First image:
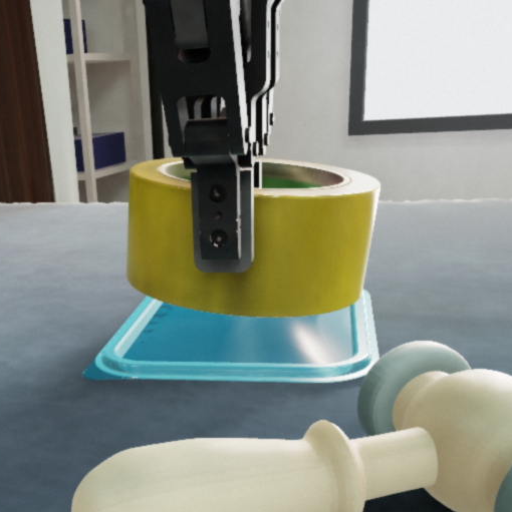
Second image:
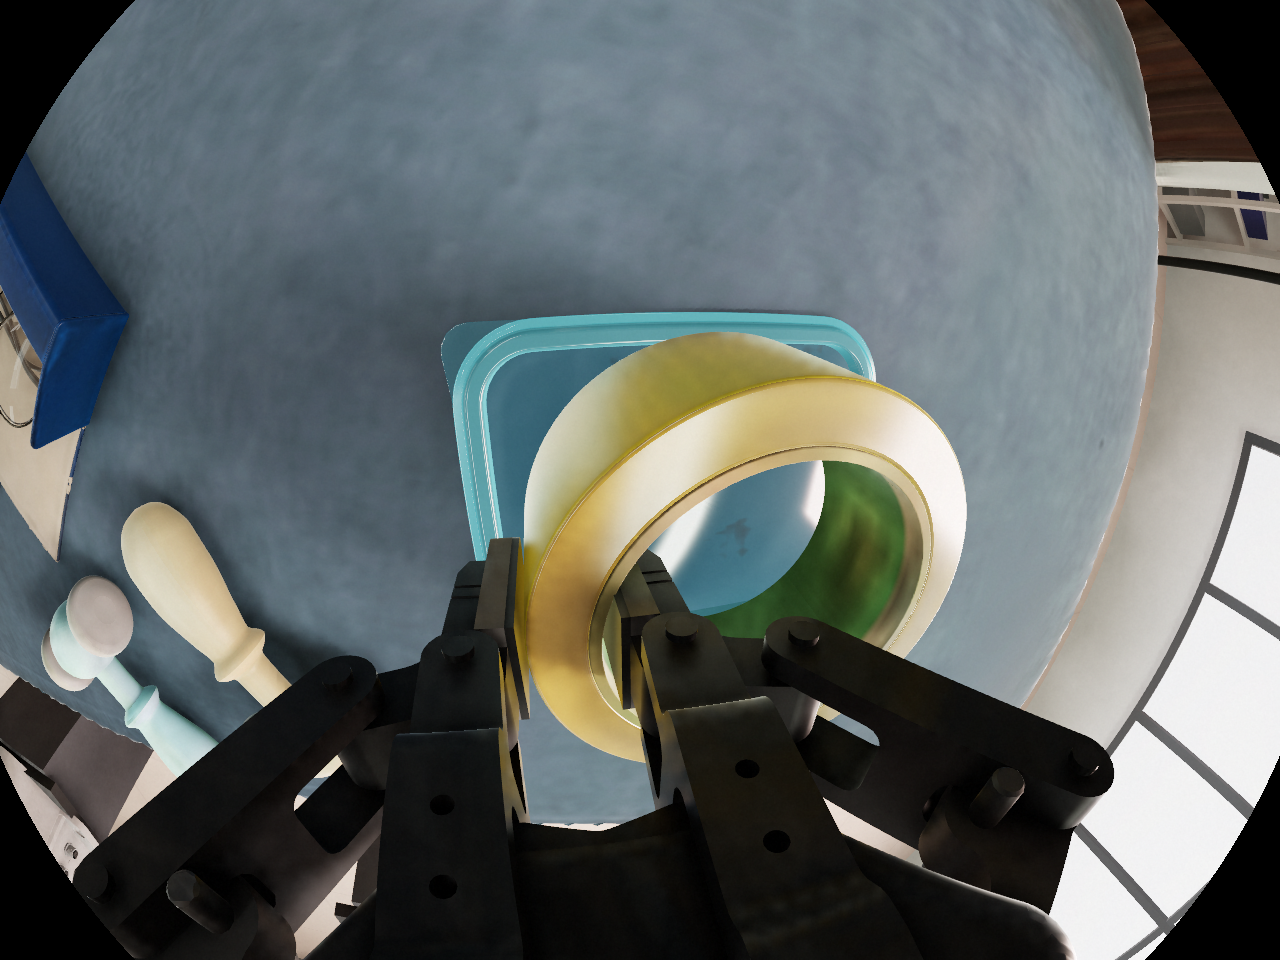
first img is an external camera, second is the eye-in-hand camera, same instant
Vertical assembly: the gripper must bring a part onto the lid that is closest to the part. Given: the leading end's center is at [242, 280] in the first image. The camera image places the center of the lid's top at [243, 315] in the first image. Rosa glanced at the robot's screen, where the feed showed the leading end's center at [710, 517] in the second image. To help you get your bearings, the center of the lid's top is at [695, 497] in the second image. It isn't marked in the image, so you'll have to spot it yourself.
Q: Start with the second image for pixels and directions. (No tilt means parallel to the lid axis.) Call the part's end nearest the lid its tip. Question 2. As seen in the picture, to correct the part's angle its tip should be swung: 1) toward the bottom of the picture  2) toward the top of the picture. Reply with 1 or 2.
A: 1

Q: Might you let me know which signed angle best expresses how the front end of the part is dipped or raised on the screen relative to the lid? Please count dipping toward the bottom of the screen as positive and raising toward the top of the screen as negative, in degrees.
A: -7°

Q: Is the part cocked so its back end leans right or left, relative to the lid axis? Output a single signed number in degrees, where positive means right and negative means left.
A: -1
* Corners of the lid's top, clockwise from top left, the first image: [158, 279], [362, 277], [375, 369], [88, 364]
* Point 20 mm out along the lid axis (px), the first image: [243, 273]
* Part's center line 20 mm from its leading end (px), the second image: [735, 555]
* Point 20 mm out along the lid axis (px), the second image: [717, 522]
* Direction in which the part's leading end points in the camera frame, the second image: [-0.20, -0.43, 0.88]
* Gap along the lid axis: 17.1 mm
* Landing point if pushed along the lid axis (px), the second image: [691, 496]
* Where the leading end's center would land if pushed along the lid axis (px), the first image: [242, 315]

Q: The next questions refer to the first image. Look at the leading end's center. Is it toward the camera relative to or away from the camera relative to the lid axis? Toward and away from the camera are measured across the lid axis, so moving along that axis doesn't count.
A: Toward

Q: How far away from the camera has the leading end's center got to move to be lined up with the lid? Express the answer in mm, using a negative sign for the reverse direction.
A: 1.2
